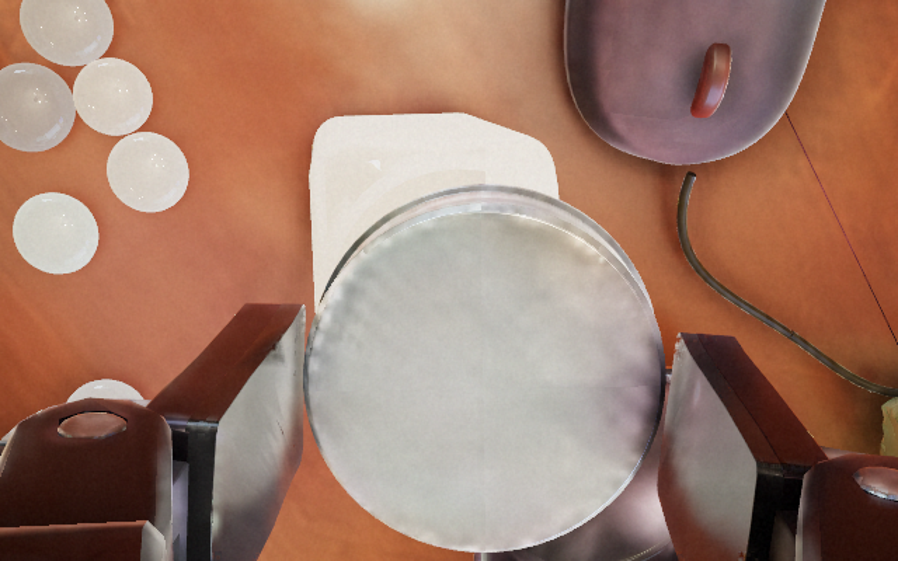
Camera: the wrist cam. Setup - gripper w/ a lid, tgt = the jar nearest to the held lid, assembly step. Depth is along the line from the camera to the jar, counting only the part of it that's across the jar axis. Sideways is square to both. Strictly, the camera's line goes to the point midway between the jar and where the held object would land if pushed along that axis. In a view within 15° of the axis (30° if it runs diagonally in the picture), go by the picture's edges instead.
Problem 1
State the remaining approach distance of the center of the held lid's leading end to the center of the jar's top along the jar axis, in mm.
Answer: 22.9 mm

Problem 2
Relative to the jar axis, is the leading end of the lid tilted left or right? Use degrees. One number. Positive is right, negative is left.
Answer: +9

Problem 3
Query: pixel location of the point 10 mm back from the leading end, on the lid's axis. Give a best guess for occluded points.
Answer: [483, 384]

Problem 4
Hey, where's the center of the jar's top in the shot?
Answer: [456, 296]

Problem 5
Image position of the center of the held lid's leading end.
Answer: [483, 356]

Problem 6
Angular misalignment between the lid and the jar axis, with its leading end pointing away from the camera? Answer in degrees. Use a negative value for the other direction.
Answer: +5

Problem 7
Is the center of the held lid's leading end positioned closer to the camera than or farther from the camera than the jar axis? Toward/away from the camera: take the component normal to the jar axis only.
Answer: farther

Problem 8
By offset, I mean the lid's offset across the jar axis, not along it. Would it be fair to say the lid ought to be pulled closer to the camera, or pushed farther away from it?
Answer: pulled

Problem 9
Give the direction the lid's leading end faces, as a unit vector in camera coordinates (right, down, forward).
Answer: [0.04, -0.24, 0.97]

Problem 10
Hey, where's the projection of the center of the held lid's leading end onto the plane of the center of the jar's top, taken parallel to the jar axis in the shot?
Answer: [457, 308]

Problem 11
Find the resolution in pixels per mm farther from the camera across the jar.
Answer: 6.4

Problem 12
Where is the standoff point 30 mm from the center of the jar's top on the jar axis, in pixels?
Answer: [493, 361]
